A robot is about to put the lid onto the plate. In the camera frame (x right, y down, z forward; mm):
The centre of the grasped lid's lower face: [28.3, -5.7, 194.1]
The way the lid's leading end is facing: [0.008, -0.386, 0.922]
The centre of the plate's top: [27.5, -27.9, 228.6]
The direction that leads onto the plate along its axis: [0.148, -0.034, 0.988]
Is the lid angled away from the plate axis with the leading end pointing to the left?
yes
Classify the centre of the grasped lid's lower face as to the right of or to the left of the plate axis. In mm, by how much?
6 mm right
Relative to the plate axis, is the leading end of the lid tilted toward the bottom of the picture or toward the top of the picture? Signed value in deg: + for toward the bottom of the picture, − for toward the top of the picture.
-21
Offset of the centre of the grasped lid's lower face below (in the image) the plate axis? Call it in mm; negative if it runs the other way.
21
